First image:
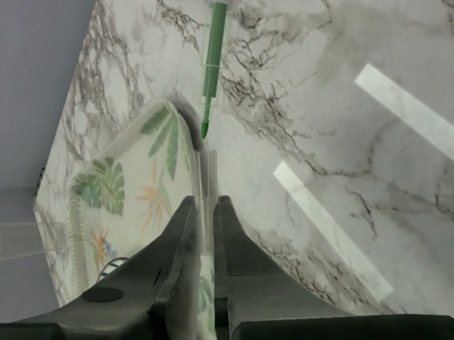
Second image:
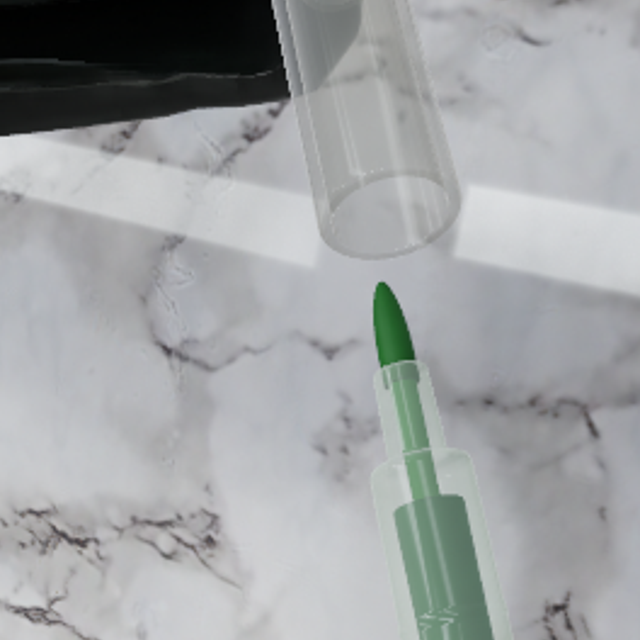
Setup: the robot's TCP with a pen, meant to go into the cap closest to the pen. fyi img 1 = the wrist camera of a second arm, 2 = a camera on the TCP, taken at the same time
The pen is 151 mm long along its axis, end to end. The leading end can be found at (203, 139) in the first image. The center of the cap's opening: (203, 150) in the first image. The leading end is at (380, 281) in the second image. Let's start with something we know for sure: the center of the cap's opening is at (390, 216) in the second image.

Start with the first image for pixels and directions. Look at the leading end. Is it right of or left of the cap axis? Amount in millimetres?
Right, 0.1 mm
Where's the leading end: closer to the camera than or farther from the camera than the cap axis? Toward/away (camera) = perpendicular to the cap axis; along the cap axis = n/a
Closer
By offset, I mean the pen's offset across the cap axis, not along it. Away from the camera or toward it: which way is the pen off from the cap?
toward
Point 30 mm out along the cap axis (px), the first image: (201, 70)
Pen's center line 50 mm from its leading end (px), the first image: (220, 1)
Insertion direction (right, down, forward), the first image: [0.02, 0.99, 0.14]
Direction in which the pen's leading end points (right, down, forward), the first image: [-0.13, 0.98, 0.13]
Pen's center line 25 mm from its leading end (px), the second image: (455, 630)
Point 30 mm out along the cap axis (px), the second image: (487, 618)
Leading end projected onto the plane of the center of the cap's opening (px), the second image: (366, 222)
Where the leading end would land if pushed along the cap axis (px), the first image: (203, 151)
